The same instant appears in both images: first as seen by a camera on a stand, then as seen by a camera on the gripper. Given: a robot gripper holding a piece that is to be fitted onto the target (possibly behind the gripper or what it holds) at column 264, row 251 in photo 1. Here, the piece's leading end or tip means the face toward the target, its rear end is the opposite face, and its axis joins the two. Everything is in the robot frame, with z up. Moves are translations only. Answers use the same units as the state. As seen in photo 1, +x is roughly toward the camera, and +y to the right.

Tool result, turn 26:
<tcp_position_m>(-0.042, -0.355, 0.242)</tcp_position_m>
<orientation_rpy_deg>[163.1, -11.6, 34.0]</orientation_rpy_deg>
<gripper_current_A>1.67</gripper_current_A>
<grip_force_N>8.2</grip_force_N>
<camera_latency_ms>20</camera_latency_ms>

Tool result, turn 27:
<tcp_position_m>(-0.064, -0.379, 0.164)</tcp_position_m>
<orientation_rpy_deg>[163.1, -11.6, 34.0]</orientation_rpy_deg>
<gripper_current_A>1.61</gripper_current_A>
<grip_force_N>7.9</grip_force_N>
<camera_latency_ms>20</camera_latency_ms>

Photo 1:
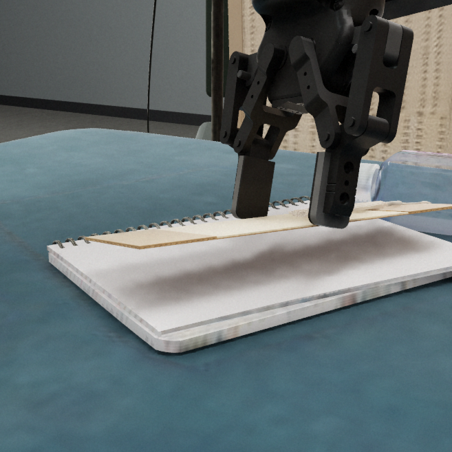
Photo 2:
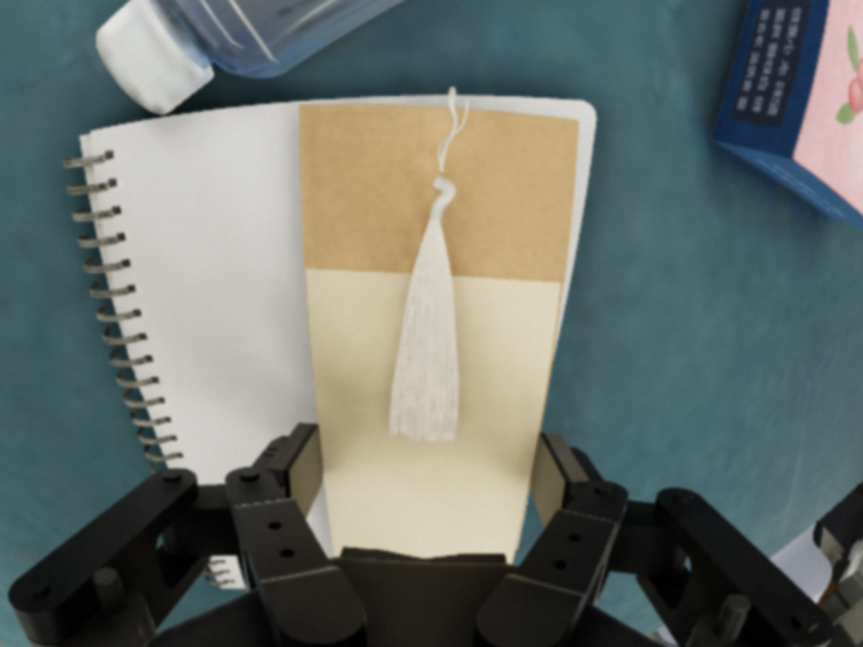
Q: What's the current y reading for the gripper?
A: -0.379
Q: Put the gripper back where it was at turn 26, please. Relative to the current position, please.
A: (0.022, 0.024, 0.078)
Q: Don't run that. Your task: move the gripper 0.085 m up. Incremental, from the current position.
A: (0.000, 0.000, 0.085)
